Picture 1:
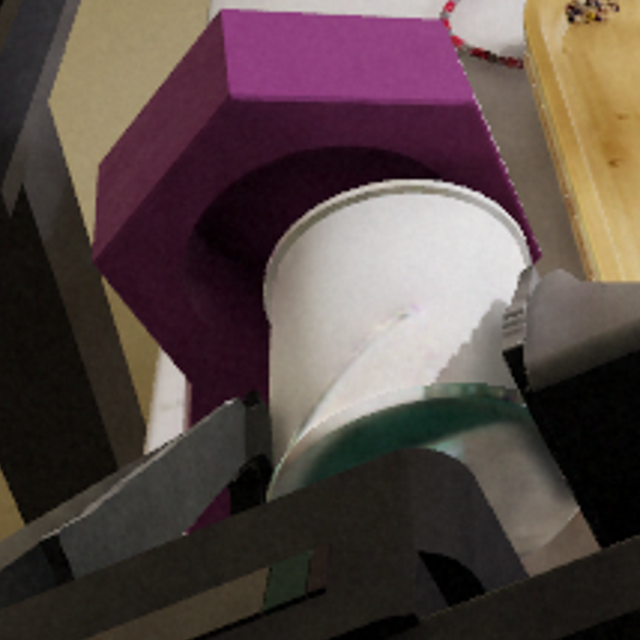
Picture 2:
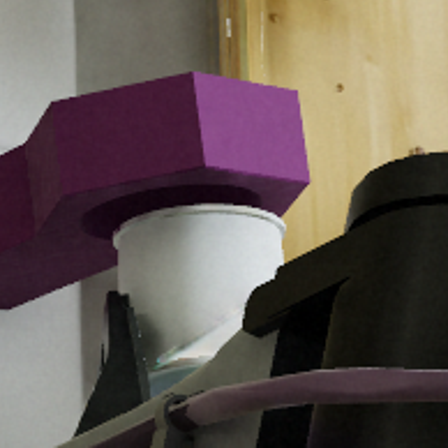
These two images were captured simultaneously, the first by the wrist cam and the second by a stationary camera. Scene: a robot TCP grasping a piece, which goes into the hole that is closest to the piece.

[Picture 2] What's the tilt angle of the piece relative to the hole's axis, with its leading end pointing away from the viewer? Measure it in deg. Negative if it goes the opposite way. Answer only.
1
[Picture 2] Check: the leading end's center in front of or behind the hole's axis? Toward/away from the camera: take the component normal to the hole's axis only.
behind
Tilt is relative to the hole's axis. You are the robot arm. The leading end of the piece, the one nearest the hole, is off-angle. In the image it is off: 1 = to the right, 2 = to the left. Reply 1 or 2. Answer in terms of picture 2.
1
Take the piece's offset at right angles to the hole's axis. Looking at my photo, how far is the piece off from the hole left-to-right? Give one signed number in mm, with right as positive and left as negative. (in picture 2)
+7.2 mm
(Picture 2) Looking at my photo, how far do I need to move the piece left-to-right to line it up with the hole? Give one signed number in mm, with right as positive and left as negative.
-7.2 mm
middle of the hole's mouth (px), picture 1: [330, 261]
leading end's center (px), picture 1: [398, 280]
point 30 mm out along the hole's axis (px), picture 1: [355, 390]
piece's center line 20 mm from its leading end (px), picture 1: [411, 366]
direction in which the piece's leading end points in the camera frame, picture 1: [-0.15, -0.58, 0.80]
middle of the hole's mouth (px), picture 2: [170, 213]
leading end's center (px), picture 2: [198, 230]
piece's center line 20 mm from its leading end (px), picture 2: [202, 298]
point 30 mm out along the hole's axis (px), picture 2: [184, 315]
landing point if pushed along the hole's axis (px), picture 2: [197, 220]
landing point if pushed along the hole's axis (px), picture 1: [395, 268]
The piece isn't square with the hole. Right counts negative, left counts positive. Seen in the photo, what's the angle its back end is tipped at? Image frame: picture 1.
4°
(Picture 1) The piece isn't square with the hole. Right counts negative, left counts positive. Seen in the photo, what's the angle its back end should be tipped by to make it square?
-4°
